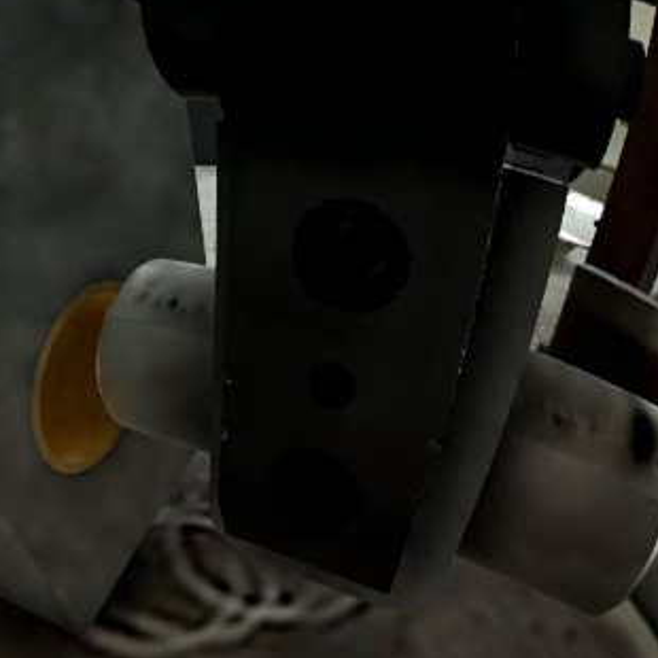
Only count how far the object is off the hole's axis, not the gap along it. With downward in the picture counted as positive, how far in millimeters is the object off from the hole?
-5.8 mm
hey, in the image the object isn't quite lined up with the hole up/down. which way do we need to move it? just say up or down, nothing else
down
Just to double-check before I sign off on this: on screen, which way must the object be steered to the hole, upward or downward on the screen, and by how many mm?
Downward, 5.8 mm
